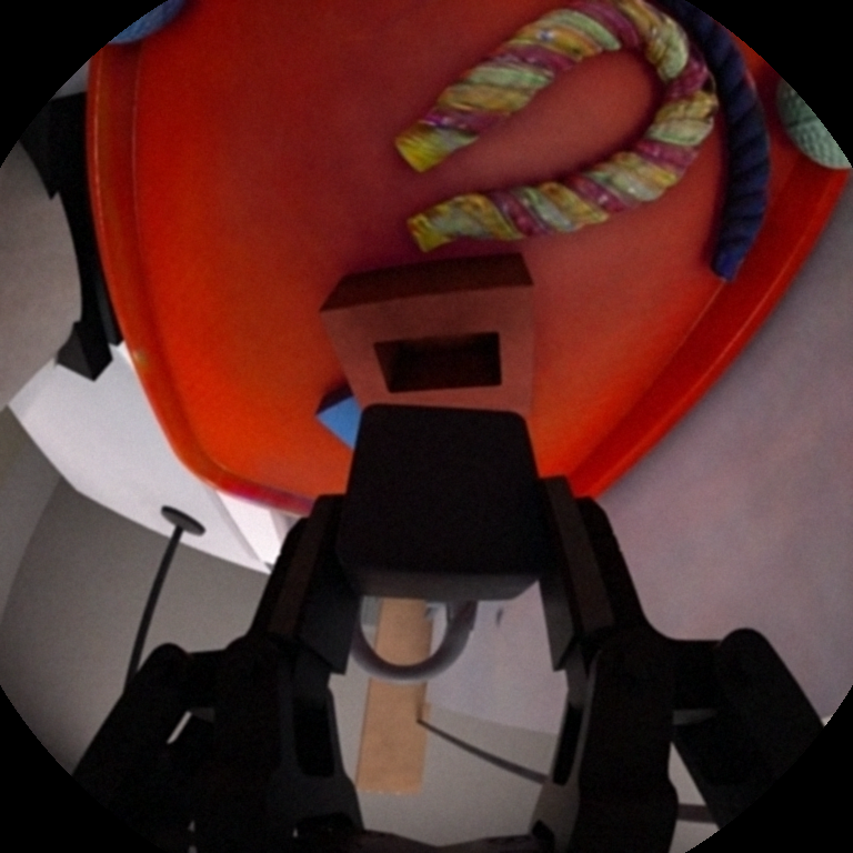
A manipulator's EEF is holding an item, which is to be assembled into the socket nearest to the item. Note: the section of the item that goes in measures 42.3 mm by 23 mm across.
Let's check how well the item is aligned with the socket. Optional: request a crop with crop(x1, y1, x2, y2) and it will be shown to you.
crop(250, 250, 620, 620)
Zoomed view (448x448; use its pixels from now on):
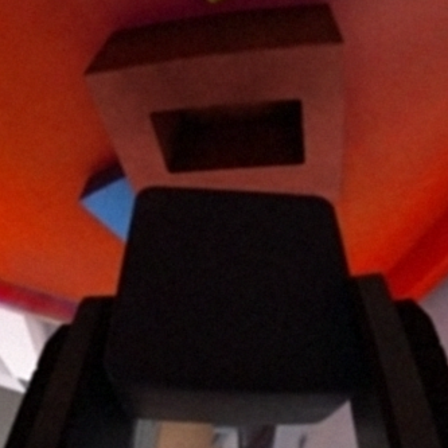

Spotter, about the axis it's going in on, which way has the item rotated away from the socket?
Clockwise

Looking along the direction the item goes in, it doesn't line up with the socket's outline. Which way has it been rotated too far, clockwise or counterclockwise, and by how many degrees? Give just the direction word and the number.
clockwise 15

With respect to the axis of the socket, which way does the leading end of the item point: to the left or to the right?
left

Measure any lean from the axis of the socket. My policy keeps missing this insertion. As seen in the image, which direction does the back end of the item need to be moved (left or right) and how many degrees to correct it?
Left, 5 degrees

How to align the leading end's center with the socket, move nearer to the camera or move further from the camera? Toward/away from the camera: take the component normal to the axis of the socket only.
further

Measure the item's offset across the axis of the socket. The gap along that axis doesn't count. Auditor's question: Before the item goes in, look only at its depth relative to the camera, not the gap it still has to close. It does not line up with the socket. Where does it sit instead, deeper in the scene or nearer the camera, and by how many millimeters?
Nearer the camera, 2.3 mm

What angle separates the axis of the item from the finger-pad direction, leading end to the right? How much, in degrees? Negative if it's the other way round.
0

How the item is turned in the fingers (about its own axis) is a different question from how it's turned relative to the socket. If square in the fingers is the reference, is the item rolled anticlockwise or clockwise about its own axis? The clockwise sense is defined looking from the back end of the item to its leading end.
clockwise

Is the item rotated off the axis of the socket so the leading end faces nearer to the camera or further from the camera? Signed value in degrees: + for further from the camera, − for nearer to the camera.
1

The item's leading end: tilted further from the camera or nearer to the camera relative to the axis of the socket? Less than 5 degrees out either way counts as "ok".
ok

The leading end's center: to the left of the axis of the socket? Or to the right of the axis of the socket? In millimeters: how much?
right, 2.8 mm

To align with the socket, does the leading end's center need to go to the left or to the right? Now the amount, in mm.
left, 2.8 mm

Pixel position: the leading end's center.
(231, 223)

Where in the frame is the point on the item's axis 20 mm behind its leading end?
(232, 298)

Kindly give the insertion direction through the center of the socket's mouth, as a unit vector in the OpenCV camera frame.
[0.10, -0.74, 0.66]

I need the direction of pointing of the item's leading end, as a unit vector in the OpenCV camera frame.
[0.01, -0.74, 0.68]

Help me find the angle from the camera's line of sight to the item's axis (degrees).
49 degrees

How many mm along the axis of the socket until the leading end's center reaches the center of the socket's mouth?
33.7 mm

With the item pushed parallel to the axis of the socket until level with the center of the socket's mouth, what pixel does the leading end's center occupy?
(239, 133)
